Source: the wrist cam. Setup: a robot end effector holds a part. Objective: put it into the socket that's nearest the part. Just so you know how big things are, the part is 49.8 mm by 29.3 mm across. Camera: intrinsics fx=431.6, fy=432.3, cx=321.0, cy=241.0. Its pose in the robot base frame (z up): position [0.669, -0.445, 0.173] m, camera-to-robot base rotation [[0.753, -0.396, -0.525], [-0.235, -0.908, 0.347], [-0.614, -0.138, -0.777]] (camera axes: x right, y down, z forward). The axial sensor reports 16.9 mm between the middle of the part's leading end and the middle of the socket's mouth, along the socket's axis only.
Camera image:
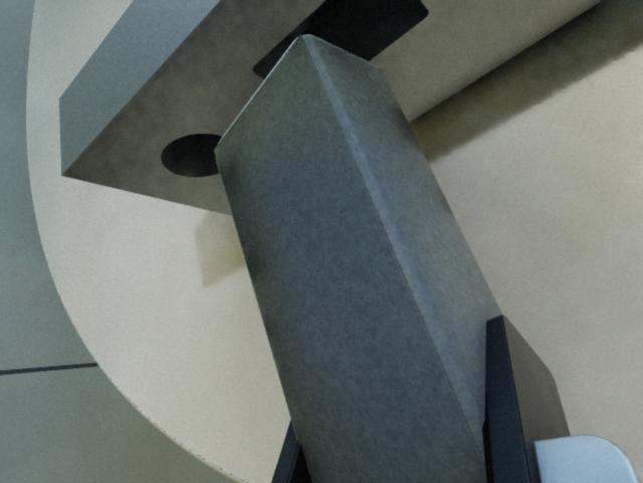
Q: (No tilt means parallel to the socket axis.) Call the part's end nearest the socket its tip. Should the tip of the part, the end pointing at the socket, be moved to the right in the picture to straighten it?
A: Yes
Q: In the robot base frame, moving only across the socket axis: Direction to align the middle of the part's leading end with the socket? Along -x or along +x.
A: +x
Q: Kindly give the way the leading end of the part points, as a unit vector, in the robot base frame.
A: [-0.08, 1.00, 0.04]
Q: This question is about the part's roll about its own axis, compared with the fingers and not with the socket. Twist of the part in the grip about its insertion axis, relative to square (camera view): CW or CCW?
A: CCW
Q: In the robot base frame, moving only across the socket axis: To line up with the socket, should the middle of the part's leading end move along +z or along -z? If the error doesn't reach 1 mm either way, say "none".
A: -z
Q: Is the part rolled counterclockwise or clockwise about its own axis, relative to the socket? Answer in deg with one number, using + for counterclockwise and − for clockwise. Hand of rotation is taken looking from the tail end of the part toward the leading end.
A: +10
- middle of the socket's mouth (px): (338, 42)
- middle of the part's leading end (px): (291, 104)
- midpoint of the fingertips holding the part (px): (412, 377)
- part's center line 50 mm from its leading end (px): (348, 252)
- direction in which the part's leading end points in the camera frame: [-0.32, -0.88, 0.35]
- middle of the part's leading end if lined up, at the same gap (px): (353, 85)
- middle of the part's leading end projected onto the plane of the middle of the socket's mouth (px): (279, 61)
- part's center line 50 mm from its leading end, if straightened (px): (331, 257)
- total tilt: 5 degrees
